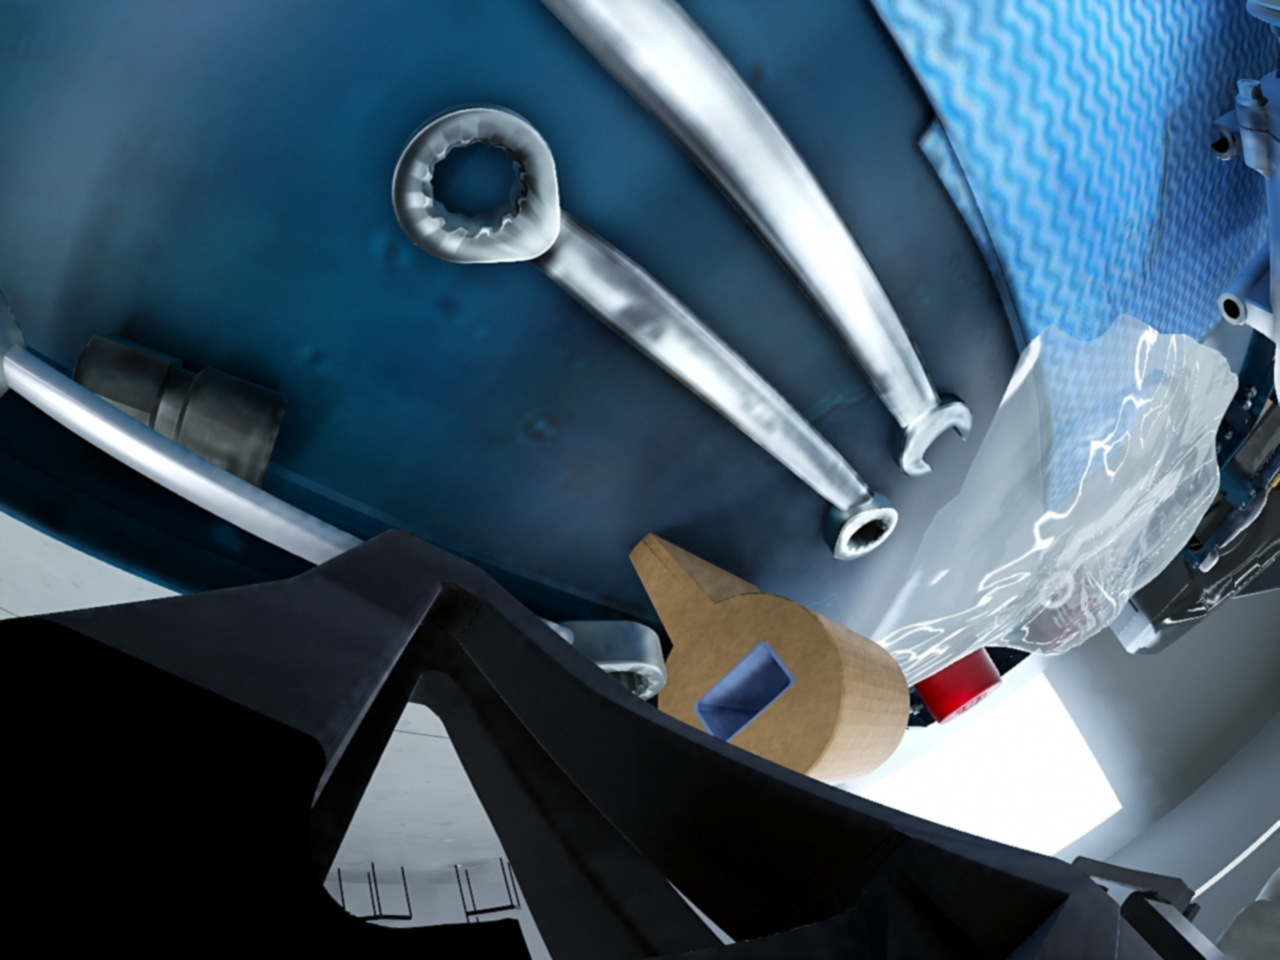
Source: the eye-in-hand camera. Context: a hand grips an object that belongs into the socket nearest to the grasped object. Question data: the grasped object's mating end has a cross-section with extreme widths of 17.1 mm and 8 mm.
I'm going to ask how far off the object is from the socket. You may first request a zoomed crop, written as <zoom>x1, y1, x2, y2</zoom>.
<zoom>560, 540, 840, 820</zoom>
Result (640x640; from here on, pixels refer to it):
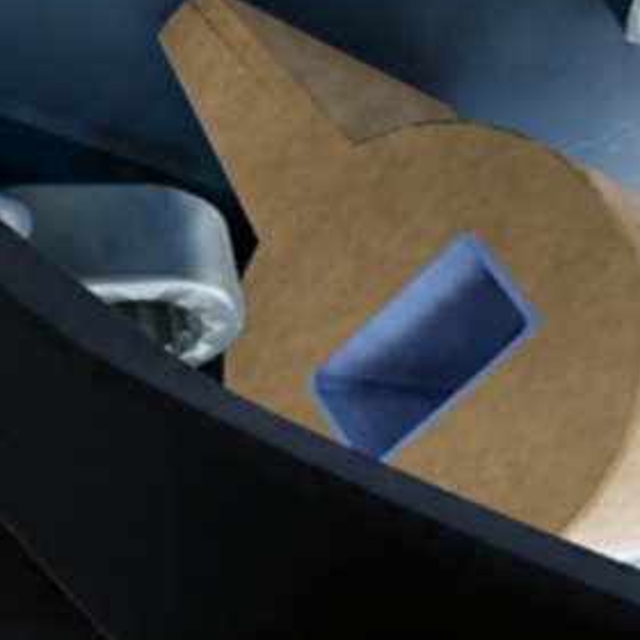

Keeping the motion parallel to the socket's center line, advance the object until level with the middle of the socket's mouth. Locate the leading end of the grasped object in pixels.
(371, 347)

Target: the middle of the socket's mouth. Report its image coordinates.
(415, 354)

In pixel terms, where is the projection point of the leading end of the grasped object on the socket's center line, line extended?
(250, 325)

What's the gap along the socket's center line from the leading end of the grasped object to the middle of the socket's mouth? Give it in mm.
24 mm

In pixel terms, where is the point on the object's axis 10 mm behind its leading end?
(100, 284)

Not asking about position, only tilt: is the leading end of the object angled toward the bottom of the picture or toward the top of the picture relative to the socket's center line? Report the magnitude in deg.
4 deg down

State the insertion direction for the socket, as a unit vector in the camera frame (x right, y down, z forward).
[0.63, 0.39, 0.67]

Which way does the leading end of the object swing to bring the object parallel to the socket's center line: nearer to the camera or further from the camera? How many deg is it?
8 deg further

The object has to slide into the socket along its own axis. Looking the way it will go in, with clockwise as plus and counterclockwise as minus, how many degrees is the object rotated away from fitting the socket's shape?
+14°

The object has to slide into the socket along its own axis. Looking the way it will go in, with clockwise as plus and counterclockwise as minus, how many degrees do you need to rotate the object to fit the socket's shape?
-14°

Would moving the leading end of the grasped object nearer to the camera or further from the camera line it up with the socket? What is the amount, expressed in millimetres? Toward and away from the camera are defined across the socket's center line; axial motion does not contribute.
5 mm nearer

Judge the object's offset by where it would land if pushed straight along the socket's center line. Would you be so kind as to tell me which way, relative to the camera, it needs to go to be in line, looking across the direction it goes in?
Toward the camera

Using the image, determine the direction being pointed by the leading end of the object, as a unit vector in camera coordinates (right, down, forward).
[0.72, 0.44, 0.54]

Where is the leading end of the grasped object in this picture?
(202, 316)
